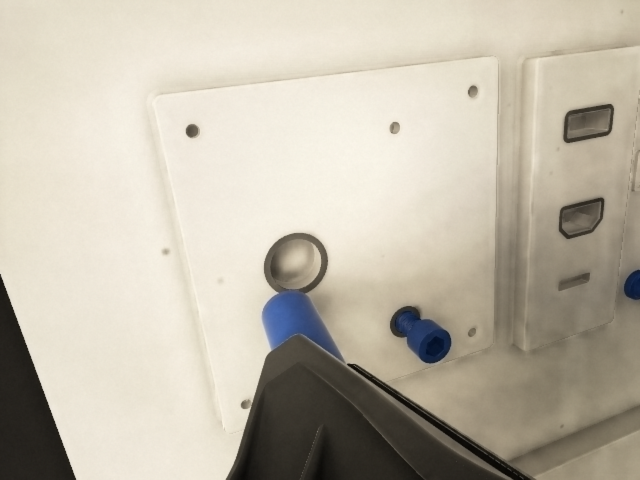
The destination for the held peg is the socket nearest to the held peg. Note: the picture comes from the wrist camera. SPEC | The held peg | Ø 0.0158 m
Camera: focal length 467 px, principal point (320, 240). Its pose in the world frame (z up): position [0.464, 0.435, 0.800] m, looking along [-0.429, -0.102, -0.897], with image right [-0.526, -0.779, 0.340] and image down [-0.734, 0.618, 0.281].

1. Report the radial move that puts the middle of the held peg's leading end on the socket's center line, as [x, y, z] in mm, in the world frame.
[3.9, -11.1, 0.0]
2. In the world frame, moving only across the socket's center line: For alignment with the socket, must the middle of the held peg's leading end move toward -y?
Yes
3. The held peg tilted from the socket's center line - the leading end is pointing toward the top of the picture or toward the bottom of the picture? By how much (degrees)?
4.4° up
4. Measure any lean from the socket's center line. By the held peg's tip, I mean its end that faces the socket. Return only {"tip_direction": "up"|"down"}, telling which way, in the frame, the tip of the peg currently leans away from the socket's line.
{"tip_direction": "up"}
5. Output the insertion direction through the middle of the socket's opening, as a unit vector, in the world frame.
[0.00, 0.00, -1.00]
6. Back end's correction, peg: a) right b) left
a
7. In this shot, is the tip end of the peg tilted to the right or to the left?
It's tilted to the right.
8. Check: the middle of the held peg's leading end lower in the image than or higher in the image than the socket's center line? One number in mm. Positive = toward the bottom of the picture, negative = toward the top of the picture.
9
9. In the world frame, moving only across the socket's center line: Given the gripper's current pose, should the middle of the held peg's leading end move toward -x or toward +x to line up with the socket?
+x
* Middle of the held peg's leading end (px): (288, 313)
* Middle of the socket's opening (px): (296, 265)
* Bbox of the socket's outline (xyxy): [270, 239, 321, 290]
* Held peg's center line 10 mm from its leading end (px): (295, 332)
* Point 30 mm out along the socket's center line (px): (330, 302)
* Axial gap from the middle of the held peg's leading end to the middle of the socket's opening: 14 mm
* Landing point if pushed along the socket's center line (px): (275, 295)
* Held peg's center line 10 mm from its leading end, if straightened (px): (298, 329)
